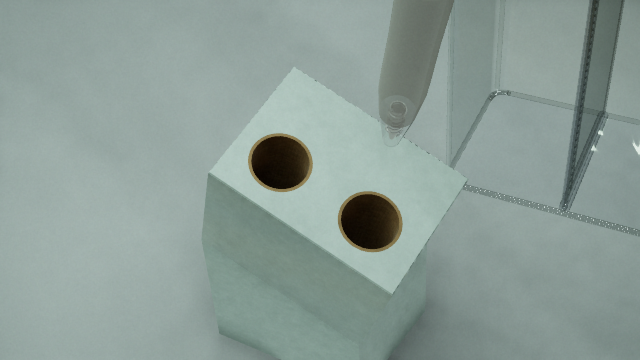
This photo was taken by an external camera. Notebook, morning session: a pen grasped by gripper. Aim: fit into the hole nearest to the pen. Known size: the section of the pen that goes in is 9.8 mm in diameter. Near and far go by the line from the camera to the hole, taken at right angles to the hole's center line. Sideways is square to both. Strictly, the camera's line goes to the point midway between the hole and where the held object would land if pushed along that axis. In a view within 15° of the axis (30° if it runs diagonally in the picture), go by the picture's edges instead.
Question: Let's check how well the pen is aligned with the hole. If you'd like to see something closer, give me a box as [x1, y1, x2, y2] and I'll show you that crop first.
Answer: [250, 50, 520, 320]
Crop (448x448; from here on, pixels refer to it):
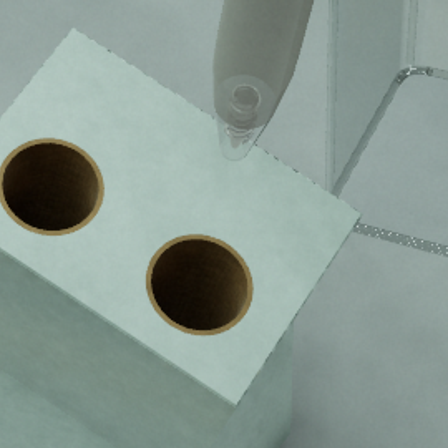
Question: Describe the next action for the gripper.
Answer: Swing the pen's tail end 5.8° right, pivoting on its leading end. Shift the pen 3.7 mm right and 6.0 mm towards the camera. Then slide it straight in.
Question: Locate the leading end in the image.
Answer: (233, 150)
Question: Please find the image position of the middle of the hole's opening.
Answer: (199, 284)
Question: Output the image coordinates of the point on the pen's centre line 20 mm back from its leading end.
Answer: (253, 67)
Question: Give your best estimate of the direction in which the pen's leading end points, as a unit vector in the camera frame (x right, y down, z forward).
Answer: [-0.05, 0.46, 0.89]
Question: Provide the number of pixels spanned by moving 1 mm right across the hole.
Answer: 7.0
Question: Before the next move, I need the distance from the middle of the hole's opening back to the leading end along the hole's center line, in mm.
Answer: 29.0
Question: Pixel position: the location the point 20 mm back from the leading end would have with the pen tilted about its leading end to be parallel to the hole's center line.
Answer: (267, 75)
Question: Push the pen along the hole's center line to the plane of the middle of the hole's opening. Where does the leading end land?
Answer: (192, 239)
